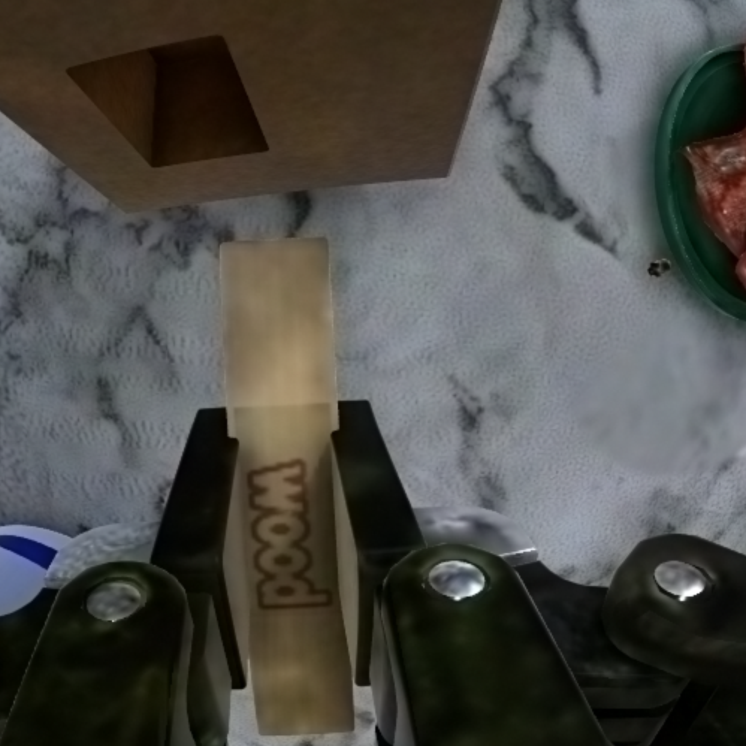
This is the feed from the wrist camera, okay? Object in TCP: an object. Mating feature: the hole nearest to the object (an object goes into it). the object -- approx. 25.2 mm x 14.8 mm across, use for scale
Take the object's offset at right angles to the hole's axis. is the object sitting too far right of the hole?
yes
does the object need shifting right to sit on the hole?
no
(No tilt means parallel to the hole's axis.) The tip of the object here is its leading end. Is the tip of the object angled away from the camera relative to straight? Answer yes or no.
no
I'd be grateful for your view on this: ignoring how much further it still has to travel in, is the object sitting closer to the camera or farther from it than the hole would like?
farther
